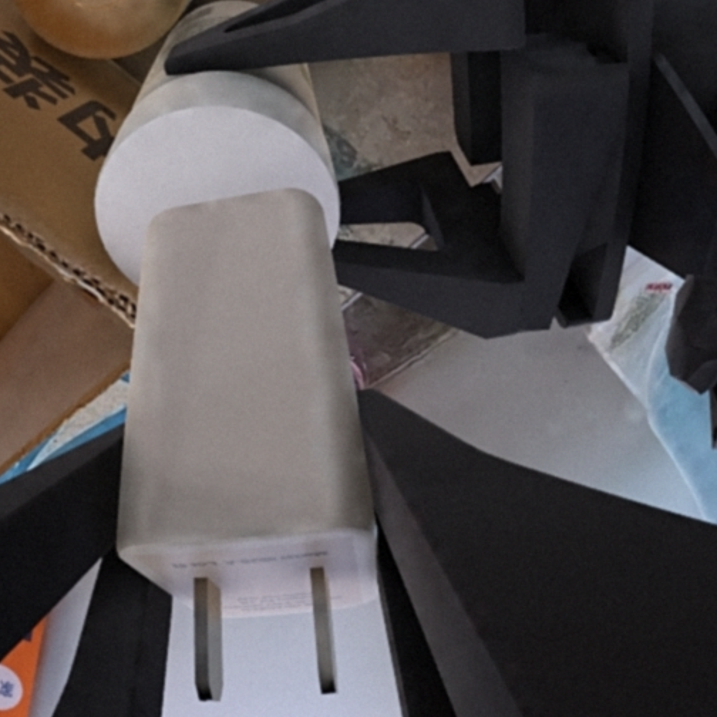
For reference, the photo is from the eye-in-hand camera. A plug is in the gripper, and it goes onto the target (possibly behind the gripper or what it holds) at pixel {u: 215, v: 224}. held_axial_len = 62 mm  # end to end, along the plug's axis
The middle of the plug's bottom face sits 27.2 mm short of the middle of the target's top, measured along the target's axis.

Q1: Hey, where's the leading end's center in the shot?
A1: (252, 285)

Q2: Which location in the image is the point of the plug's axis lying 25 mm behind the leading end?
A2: (260, 422)

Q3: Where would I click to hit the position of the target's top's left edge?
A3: (94, 217)

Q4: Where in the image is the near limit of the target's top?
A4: (220, 109)

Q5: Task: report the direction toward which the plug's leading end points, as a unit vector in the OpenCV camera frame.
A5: [-0.04, -0.71, 0.71]

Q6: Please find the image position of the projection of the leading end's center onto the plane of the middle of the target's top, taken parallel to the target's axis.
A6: (253, 198)

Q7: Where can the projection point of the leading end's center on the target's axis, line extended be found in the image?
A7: (206, 313)

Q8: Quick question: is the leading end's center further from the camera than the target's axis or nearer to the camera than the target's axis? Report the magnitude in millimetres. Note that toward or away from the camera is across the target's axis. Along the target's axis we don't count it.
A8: Nearer, 6.6 mm

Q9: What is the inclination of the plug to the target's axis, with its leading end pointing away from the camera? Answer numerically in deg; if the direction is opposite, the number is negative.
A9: -9

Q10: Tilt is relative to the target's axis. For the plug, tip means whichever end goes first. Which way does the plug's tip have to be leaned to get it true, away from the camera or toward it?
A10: Away

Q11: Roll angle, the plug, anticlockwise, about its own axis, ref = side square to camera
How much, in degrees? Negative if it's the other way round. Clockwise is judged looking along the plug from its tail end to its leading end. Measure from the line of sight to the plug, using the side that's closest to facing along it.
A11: 9

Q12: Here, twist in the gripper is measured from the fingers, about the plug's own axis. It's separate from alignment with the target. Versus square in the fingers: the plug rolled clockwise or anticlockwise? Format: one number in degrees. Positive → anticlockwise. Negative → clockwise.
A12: 1

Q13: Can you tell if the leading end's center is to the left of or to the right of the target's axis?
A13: Right

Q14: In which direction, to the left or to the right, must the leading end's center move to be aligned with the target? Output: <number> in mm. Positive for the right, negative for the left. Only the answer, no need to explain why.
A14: -7.3

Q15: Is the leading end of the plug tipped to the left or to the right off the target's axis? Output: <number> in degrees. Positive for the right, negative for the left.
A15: -3

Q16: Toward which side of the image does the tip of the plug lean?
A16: Left

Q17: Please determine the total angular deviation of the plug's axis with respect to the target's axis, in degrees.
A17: 10°
